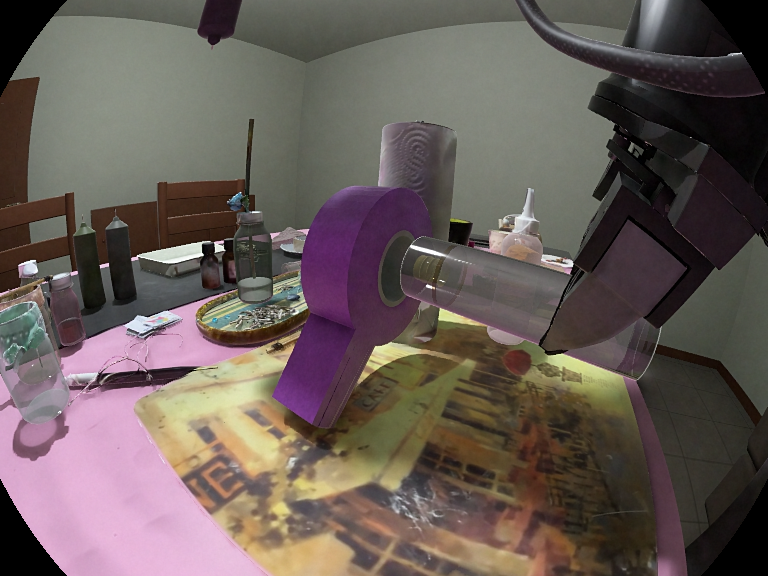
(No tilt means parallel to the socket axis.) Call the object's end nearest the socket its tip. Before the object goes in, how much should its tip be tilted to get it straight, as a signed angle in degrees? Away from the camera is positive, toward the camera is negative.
-7°

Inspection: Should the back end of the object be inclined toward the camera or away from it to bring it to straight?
The back end should be inclined 7° away from the camera.

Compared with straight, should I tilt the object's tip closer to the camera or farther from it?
Closer to the camera.

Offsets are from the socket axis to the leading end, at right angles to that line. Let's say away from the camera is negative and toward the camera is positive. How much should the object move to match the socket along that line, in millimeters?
+14.6 mm

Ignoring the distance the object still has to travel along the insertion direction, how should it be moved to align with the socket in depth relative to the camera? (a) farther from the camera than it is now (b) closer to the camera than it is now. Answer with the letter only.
b

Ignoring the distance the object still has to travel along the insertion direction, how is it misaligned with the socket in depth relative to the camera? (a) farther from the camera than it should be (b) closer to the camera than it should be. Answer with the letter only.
a

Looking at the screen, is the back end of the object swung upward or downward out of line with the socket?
downward

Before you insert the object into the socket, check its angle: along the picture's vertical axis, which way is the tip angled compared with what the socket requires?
Up

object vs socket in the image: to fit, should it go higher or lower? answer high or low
low
